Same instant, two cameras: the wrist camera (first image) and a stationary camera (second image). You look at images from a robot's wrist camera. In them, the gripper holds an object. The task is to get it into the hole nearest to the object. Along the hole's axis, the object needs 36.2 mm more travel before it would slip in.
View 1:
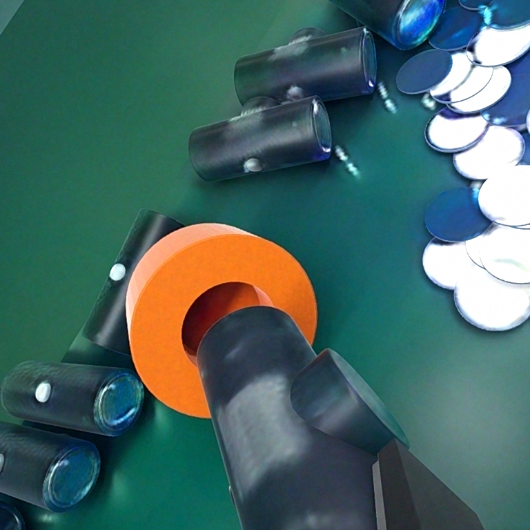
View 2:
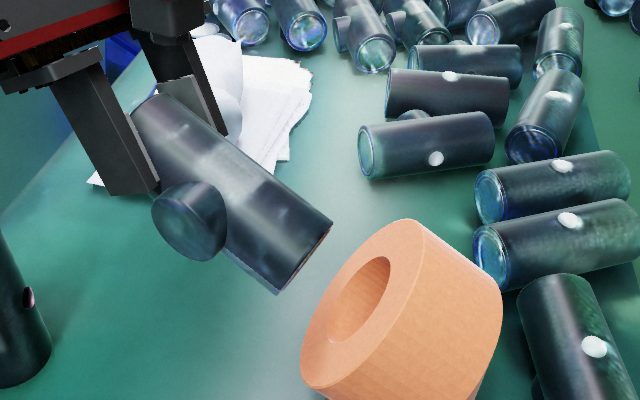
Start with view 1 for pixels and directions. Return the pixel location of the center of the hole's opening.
x=231, y=329
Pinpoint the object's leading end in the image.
x=248, y=347
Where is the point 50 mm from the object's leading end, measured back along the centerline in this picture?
x=290, y=441
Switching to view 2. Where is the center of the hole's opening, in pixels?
x=357, y=298
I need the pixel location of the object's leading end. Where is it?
x=306, y=260
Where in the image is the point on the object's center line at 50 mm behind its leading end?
x=229, y=199
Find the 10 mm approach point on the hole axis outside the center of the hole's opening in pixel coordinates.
x=342, y=288
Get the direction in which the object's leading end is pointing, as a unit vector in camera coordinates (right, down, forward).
[0.79, 0.61, -0.06]
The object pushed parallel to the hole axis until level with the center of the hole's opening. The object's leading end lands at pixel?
x=362, y=298
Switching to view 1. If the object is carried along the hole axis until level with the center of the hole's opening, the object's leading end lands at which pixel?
x=227, y=321
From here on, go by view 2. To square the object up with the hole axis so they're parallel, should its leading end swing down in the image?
no
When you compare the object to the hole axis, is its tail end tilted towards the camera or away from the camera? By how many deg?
away, 17 degrees
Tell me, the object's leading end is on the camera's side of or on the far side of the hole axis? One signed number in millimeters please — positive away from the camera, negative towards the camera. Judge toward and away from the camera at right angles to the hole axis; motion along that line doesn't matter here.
-5.4
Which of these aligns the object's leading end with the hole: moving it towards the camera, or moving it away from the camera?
away
